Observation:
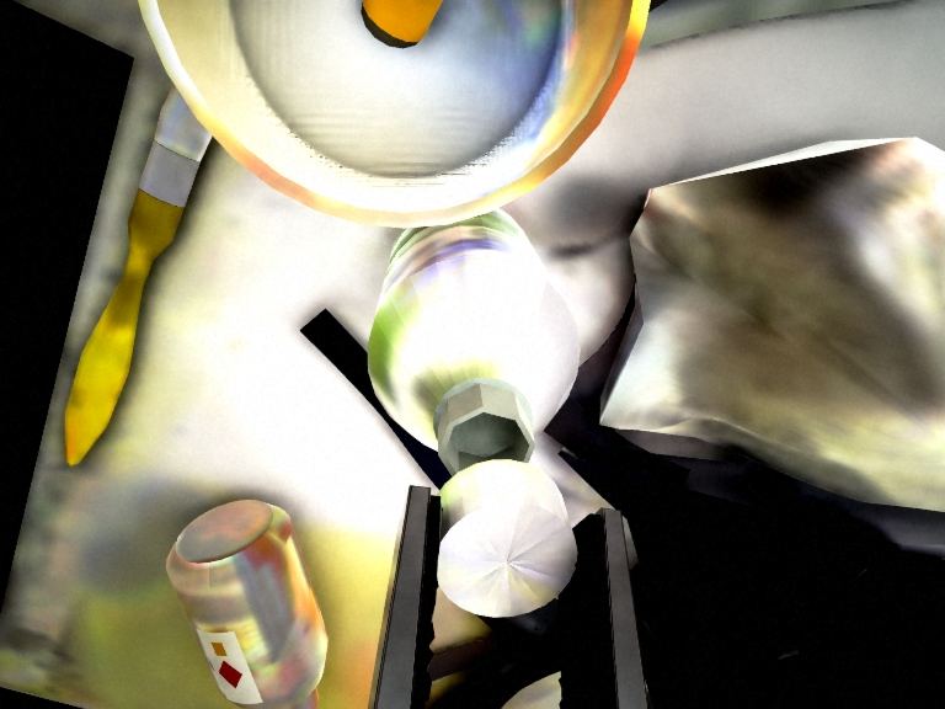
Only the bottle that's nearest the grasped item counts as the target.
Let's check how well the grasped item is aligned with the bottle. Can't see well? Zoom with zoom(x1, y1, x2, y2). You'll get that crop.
zoom(340, 310, 620, 590)
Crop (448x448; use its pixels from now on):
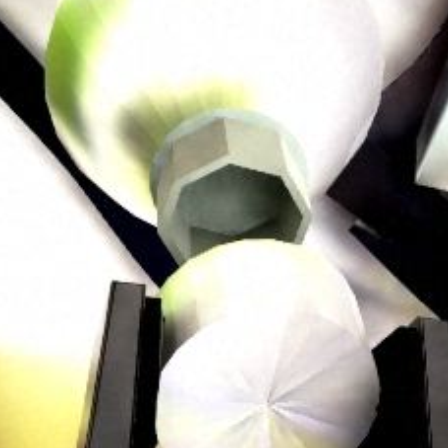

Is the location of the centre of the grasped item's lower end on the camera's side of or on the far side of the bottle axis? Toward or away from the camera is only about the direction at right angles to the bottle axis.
far side

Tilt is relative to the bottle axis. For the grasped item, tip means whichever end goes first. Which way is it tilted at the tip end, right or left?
left
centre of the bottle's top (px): (234, 223)
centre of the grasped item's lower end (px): (250, 321)
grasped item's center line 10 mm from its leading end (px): (260, 369)
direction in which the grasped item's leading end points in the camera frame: [-0.09, -0.39, 0.92]
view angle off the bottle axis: 32°
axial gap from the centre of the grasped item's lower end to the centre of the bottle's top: 18 mm
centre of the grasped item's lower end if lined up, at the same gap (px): (243, 294)
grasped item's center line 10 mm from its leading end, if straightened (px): (256, 370)
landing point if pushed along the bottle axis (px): (241, 248)
